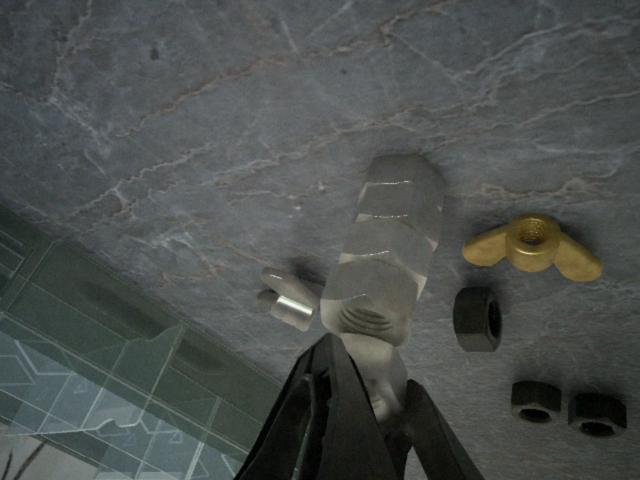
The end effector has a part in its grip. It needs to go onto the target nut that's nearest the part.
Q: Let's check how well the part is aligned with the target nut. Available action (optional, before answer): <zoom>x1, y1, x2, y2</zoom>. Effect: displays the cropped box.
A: <zoom>300, 250, 460, 410</zoom>
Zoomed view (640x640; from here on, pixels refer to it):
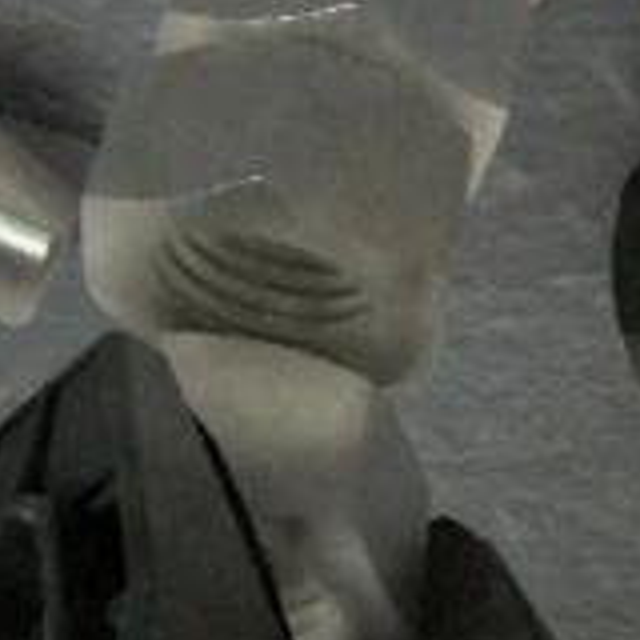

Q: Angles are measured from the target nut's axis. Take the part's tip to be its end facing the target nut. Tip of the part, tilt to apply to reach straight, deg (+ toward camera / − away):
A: 8°

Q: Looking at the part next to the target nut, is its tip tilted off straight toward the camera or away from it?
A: Its tip is tilted off away from the camera.

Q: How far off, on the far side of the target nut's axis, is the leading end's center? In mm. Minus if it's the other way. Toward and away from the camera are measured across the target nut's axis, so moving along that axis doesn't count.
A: 11.5

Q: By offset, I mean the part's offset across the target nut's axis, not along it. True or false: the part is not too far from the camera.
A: False

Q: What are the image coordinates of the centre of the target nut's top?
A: [257, 307]

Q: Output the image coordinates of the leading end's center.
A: [239, 435]

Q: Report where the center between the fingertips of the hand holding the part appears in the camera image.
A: [238, 495]

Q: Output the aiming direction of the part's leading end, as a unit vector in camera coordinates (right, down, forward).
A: [0.19, -0.70, 0.69]

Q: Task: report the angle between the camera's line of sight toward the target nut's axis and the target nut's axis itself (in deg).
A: 62°

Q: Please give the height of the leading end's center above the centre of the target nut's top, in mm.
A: 3.7 mm

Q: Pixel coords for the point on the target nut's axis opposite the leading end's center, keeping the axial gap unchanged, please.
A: [244, 356]

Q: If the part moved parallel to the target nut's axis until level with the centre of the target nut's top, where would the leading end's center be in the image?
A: [251, 387]

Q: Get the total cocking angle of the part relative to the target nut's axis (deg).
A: 9°
